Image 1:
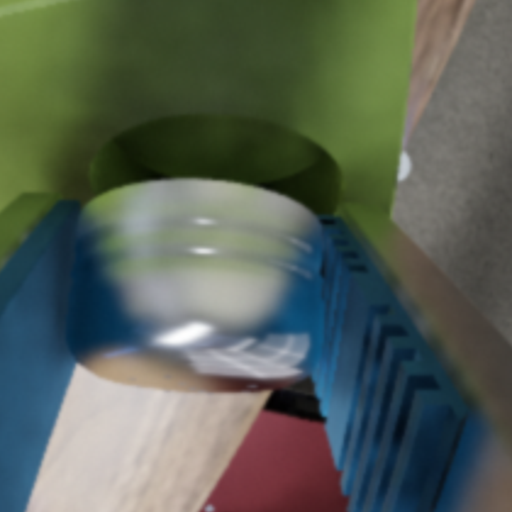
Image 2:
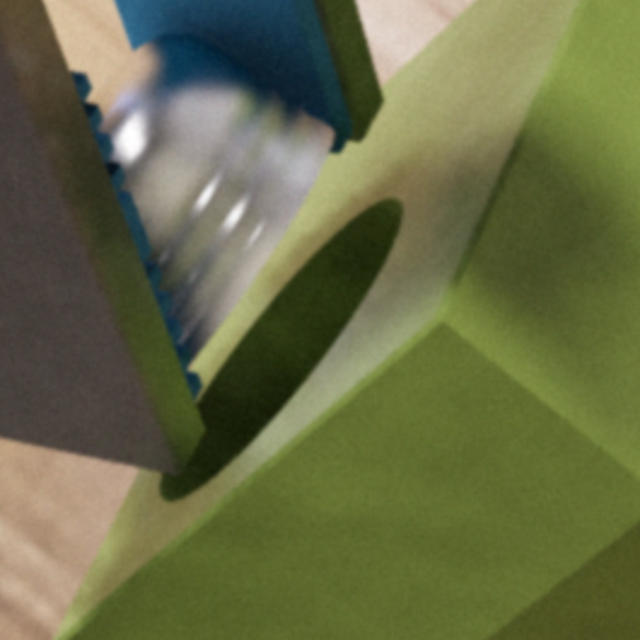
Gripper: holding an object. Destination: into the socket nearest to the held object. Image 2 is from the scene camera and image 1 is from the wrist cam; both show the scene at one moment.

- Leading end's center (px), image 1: [200, 234]
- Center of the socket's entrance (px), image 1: [216, 192]
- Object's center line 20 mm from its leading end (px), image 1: [192, 380]
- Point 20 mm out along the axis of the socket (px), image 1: [208, 320]
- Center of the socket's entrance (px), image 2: [280, 348]
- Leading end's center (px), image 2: [235, 268]
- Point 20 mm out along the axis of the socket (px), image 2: [124, 225]
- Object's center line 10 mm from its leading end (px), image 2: [153, 210]
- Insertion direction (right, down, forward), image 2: [0.76, 0.60, 0.27]
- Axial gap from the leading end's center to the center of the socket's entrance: 8.9 mm
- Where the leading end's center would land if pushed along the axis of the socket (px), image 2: [304, 323]
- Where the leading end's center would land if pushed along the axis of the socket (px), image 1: [204, 179]
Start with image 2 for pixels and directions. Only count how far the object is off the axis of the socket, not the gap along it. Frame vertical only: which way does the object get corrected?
Toward the bottom
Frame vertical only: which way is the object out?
Toward the top
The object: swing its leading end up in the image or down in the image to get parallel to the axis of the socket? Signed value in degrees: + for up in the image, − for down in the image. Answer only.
-3
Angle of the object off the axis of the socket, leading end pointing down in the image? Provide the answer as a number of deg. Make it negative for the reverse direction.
-3
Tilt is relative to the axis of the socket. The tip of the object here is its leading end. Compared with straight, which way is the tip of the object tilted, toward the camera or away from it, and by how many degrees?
Toward the camera, 4°
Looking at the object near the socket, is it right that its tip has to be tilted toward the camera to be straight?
No
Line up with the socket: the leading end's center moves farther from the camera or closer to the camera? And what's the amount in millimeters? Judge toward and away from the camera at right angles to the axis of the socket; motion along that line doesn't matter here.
Farther, 1.8 mm
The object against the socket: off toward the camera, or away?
toward the camera
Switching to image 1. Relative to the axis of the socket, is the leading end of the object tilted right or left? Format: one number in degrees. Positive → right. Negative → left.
-1
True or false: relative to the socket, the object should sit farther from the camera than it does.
True
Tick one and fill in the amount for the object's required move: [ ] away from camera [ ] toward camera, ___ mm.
Away from camera, 3.4 mm
